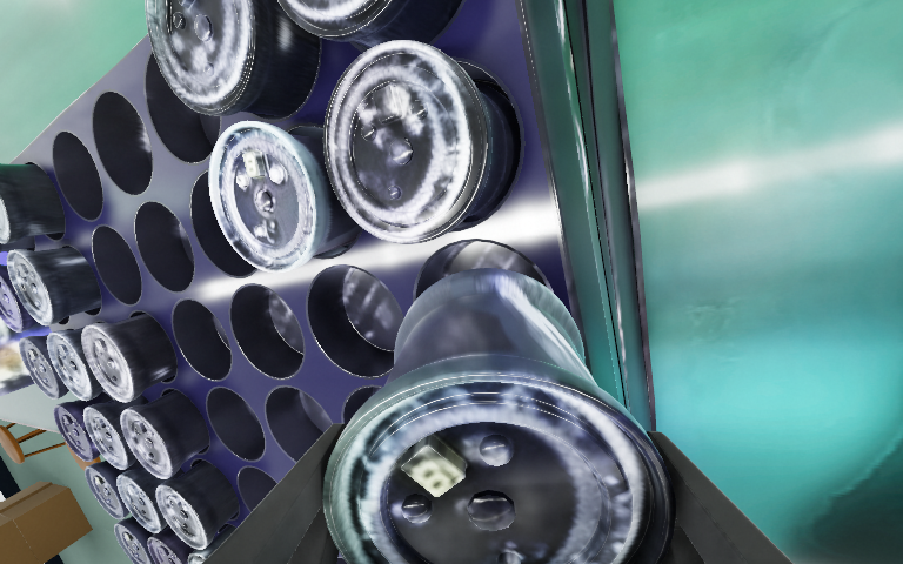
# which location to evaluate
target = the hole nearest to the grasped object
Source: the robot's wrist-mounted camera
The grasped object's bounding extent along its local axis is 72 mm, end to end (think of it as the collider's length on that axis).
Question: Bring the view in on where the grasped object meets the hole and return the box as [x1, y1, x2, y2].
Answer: [220, 24, 760, 564]
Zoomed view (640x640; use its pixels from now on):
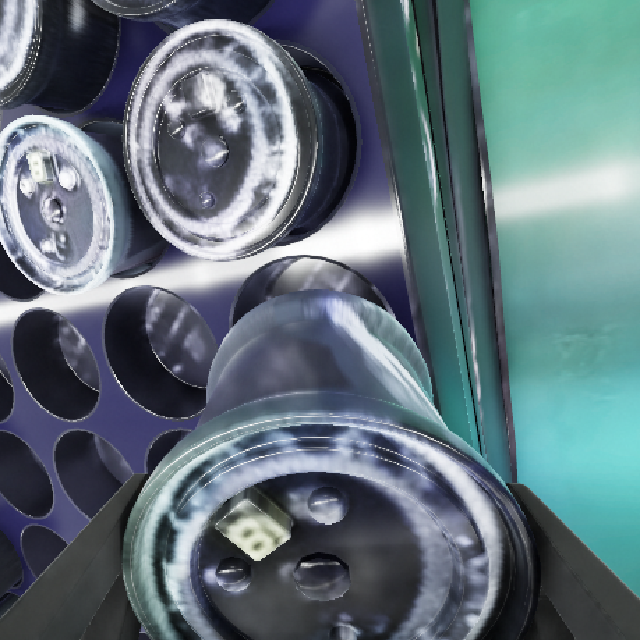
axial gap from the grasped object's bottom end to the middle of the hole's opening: 35.5 mm
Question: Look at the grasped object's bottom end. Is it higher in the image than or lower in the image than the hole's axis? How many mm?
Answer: 1.0 mm lower
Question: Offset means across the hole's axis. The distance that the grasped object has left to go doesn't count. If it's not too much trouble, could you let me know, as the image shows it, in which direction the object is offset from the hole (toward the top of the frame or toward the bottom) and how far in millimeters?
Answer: Toward the bottom of the frame, 1.0 mm
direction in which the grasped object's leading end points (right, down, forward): [0.08, -0.30, 0.95]
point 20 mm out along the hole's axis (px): (290, 359)
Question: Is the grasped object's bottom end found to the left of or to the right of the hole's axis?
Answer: right
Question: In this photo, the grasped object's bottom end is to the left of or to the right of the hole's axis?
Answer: right
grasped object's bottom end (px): (316, 388)
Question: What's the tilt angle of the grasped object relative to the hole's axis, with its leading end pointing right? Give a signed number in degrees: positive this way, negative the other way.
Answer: -19.0
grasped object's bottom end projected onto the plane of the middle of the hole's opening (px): (343, 349)
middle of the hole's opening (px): (307, 341)
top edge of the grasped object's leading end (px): (319, 288)
